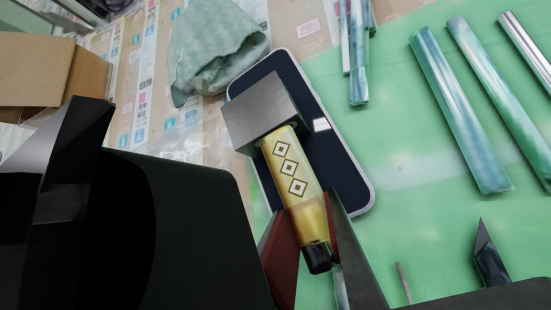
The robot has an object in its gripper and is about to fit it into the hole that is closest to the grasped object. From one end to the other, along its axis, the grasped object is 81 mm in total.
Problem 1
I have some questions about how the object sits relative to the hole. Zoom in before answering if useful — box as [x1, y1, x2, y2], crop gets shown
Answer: [190, 70, 420, 300]
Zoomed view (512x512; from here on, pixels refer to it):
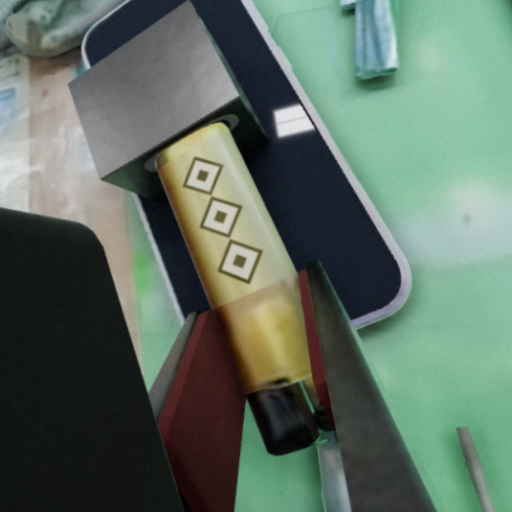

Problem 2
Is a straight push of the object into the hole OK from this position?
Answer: No. Swing the object's rear end 2° towards the camera, pivoting on its leading end. Move the object 5.7 mm away from the camera. Then slide it straight in.

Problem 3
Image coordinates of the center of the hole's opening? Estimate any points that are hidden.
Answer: (190, 144)

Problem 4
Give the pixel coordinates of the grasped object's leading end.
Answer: (188, 141)

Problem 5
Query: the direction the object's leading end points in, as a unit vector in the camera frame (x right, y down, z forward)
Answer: [-0.37, -0.88, 0.32]

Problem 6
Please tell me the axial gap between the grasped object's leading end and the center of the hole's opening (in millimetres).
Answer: 1.7

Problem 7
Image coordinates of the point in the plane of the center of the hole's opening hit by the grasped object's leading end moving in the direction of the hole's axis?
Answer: (186, 136)
